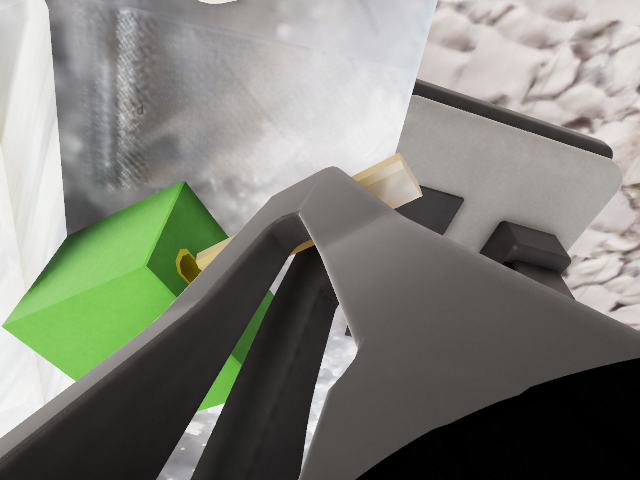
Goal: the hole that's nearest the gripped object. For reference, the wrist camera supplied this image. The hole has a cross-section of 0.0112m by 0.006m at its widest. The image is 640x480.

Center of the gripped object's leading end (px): (212, 269)
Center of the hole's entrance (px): (198, 277)
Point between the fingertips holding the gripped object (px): (322, 207)
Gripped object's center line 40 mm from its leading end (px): (390, 184)

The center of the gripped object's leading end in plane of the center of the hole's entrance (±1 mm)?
No
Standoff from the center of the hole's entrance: 3.5 mm
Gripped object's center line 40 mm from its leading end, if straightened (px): (397, 195)
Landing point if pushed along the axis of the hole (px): (198, 275)

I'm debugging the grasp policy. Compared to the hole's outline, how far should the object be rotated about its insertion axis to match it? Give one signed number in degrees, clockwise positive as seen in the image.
9°

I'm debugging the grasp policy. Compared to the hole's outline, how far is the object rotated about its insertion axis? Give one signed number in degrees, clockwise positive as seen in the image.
-9°

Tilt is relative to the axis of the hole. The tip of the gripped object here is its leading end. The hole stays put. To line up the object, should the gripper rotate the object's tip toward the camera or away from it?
Rotate the tip 5° toward the camera.

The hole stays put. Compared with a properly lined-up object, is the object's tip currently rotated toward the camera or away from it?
The tip is rotated 5° away from the camera.
